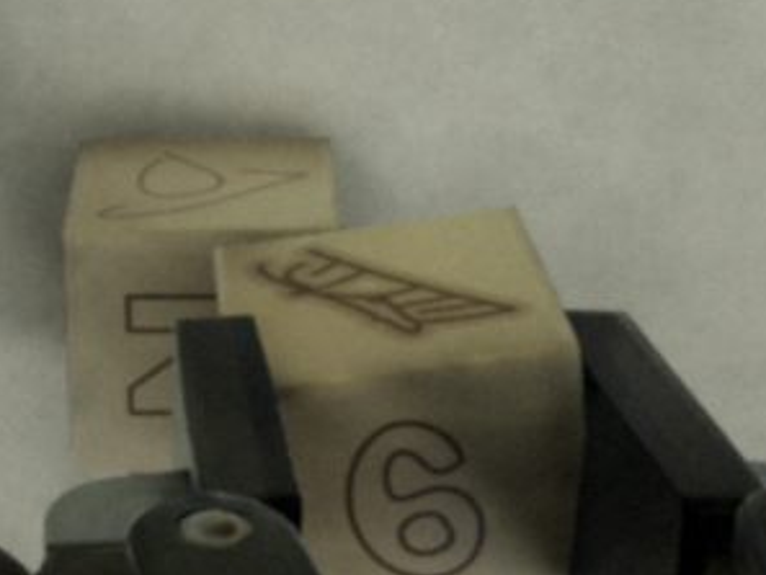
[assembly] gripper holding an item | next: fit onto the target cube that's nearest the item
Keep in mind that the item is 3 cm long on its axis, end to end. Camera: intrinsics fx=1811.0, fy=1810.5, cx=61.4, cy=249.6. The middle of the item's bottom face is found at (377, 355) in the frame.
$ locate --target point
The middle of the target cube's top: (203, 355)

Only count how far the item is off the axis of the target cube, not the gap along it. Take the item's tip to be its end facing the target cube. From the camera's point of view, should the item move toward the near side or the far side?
Toward the far side.
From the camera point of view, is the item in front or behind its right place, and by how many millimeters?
In front, 3 mm
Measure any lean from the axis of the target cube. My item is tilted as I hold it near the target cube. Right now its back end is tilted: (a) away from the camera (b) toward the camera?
a
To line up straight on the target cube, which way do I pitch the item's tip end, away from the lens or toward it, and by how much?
Away from the lens, 2°
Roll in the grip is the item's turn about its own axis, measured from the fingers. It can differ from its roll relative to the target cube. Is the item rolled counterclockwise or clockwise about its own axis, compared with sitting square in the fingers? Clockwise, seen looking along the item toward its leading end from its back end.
counterclockwise
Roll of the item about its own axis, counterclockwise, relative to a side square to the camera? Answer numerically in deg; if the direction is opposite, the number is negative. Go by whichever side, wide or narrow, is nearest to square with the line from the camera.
-6
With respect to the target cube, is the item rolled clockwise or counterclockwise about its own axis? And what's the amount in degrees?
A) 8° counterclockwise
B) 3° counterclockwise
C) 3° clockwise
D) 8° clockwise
A
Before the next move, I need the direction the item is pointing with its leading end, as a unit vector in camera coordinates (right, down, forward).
[0.04, -0.42, 0.91]
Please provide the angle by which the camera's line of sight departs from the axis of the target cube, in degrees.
26°
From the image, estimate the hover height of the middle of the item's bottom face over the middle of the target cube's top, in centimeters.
0.9 cm
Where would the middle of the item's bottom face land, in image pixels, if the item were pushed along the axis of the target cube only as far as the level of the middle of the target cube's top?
(370, 318)
